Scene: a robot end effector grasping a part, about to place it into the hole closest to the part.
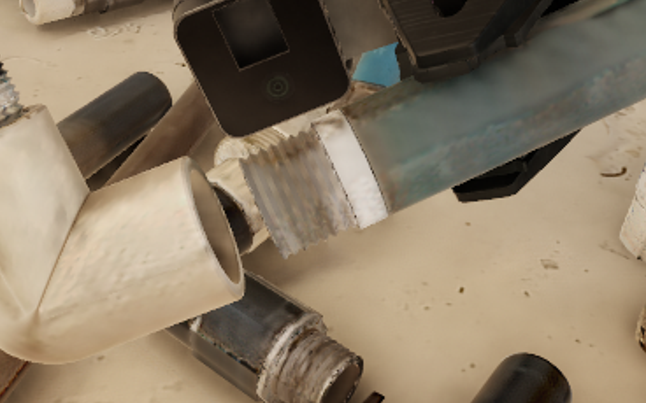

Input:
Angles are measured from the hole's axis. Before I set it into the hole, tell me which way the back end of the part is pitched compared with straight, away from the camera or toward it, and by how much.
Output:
Away from the camera by 4°
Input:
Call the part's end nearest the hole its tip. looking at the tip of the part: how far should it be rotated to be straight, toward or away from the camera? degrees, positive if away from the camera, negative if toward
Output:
+4°
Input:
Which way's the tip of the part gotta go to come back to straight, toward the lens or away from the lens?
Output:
Away
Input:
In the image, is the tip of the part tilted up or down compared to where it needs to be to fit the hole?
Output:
down
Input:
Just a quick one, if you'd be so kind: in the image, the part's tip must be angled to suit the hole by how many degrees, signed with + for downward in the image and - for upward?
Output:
-3°
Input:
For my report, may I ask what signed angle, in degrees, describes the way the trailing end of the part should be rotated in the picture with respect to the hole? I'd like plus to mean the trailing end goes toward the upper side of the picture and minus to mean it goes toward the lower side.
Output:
-3°
